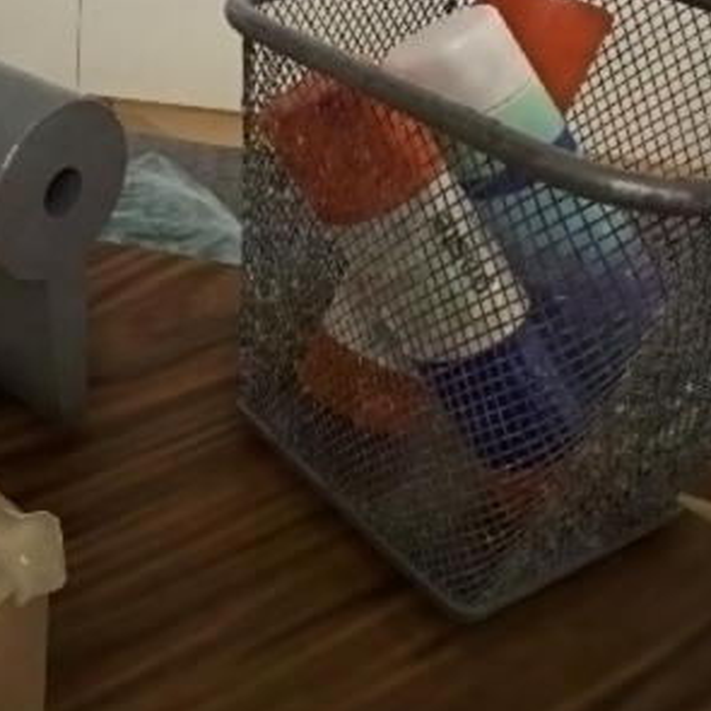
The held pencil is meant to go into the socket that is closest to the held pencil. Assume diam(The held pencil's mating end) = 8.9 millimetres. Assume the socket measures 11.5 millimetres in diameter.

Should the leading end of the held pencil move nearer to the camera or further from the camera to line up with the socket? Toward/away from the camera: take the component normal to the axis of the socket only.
Further
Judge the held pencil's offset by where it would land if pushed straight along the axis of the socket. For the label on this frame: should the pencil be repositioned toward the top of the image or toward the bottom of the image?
Bottom
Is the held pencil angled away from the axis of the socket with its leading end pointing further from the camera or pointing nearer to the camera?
Nearer
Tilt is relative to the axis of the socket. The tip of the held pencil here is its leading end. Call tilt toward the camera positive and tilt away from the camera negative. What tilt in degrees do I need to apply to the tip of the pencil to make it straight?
-13°
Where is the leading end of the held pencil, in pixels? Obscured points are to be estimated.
[677, 496]
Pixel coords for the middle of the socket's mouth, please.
[63, 192]
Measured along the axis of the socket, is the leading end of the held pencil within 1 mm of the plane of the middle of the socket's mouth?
No
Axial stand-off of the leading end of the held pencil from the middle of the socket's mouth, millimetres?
114.4 mm
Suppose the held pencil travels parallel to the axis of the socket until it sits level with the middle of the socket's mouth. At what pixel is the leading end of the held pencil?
[59, 183]
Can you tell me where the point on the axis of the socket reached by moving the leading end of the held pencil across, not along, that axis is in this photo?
[675, 505]
